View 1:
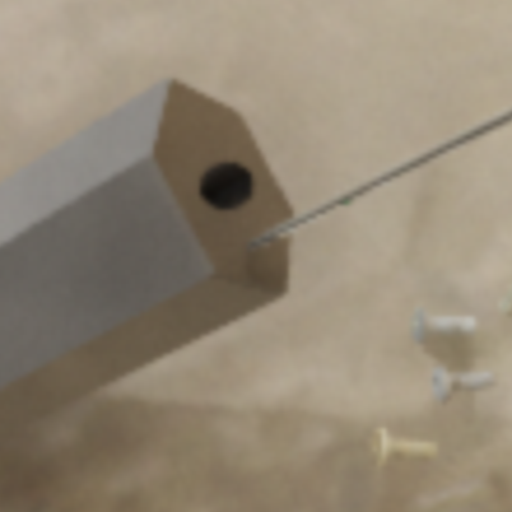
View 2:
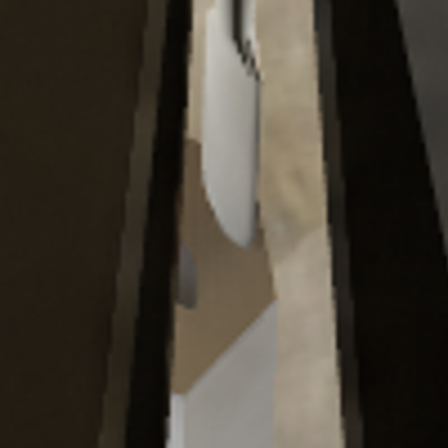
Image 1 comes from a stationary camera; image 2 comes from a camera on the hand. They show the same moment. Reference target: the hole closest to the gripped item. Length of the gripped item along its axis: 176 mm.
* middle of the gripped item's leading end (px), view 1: x=251, y=245
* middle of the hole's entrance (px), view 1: x=228, y=185
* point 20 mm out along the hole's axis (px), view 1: x=450, y=66
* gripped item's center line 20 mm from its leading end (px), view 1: x=480, y=129
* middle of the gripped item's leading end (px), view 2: x=227, y=229
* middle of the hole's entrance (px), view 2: x=161, y=251
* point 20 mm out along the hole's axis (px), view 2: x=157, y=127
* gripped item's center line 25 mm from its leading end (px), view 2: x=232, y=71
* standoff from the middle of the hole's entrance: 0.5 mm
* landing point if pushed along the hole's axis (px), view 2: x=227, y=232
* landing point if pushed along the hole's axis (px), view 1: x=246, y=248
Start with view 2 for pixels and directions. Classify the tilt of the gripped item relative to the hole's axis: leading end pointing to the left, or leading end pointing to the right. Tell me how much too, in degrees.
left, 1°
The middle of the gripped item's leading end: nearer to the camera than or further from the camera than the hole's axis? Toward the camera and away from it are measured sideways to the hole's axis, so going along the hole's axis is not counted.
further
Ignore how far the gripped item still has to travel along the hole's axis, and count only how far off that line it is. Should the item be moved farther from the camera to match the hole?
No
